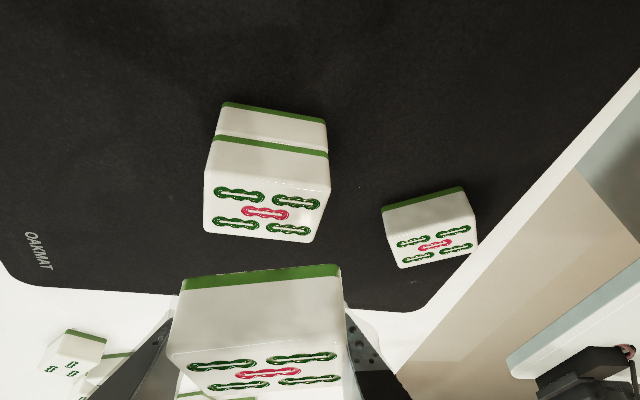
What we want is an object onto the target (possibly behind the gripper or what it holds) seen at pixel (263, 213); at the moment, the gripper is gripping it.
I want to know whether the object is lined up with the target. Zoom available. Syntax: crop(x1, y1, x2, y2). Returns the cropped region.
crop(70, 40, 430, 400)
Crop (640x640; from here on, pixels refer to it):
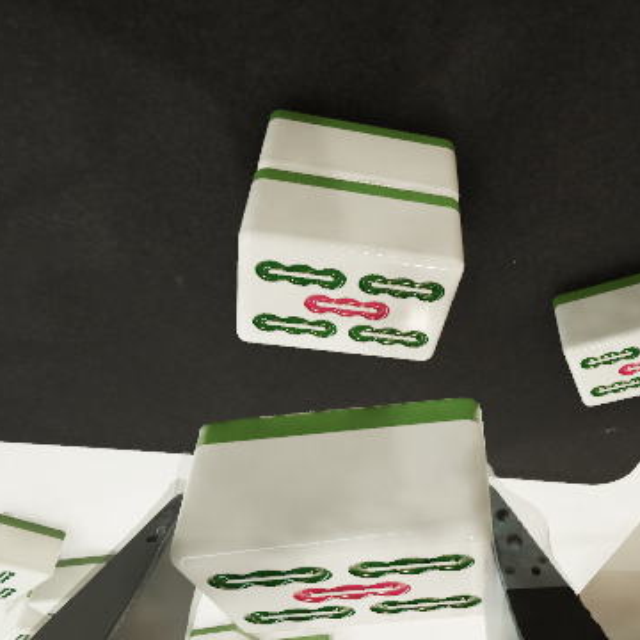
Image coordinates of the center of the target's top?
[344, 307]
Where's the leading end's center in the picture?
[357, 460]
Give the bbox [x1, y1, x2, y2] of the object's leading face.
[195, 392, 491, 513]
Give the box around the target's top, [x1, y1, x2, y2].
[233, 233, 466, 366]
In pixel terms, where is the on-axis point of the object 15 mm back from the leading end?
[352, 547]
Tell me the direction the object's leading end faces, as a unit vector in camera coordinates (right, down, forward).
[-0.04, -0.72, 0.70]
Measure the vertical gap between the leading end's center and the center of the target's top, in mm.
34.9
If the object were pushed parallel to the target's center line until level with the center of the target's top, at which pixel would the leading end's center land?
[365, 307]
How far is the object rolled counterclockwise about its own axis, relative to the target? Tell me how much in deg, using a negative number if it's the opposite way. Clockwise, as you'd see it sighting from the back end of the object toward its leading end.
21
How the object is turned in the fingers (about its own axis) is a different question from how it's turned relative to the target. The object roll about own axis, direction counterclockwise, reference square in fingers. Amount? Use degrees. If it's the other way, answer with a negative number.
8
